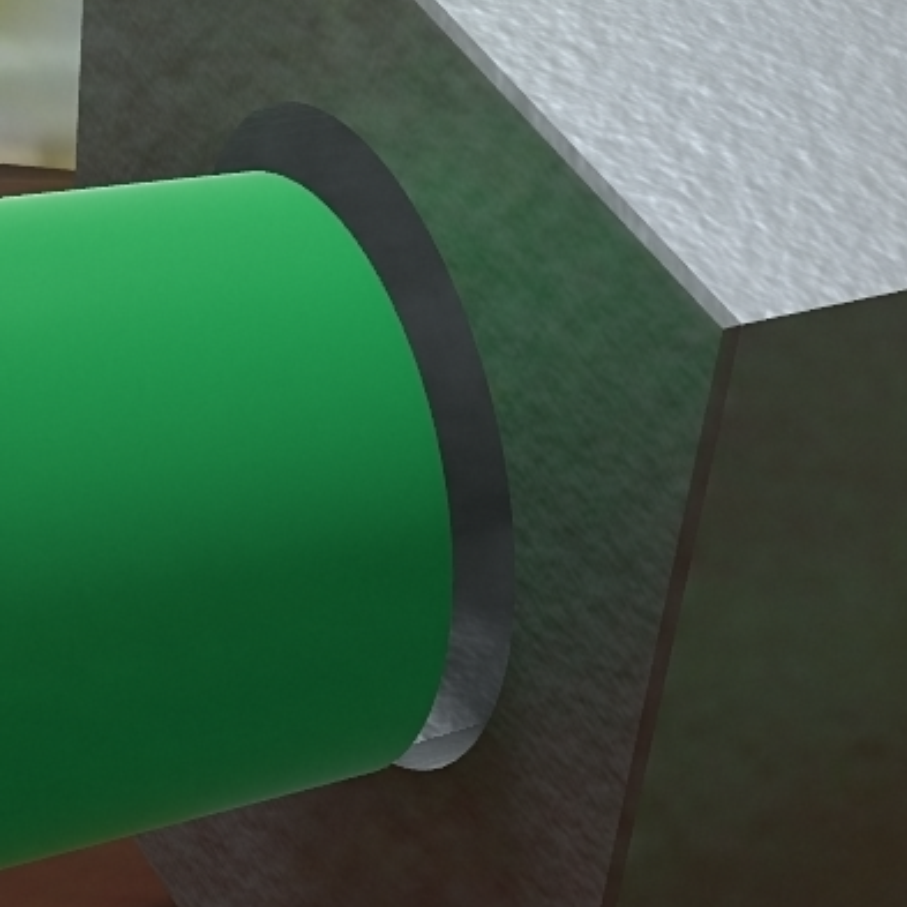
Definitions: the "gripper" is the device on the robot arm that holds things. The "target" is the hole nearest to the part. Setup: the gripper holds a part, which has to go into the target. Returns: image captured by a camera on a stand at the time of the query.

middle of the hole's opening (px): (343, 442)
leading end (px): (298, 476)
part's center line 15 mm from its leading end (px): (83, 515)
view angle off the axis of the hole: 66.6 degrees
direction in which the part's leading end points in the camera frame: [0.73, -0.18, 0.66]
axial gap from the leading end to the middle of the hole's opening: 0.003 m
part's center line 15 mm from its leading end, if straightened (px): (82, 525)
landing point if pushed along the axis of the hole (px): (343, 466)

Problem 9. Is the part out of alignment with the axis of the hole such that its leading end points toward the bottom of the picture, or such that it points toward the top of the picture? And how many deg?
down, 2.2 degrees

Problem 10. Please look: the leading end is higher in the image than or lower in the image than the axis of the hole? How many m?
lower, 0.002 m

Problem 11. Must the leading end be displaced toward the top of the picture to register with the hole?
yes

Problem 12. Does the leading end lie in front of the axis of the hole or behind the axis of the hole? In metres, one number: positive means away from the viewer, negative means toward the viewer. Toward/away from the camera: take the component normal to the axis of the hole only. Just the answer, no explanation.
0.001

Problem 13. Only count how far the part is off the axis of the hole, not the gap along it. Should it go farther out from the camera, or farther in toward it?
Farther in toward the camera, 1 mm.

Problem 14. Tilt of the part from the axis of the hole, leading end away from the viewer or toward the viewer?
away

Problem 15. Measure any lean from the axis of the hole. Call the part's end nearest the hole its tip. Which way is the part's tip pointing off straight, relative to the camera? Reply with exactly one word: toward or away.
away
